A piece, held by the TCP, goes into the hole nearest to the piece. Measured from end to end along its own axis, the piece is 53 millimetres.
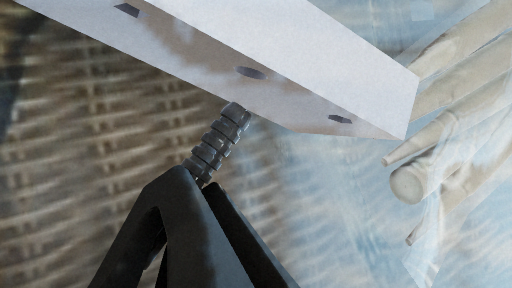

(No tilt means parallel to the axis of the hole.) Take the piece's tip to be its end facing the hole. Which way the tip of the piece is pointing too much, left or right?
It points too much to the right.

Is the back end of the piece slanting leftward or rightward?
It slants leftward.

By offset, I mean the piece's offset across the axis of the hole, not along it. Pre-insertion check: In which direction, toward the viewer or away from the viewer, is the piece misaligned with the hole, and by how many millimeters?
Away from the viewer, 2.9 mm

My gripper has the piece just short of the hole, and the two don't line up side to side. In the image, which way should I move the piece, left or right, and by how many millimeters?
Left, 0.6 mm

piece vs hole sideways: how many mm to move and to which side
0.6 mm, left
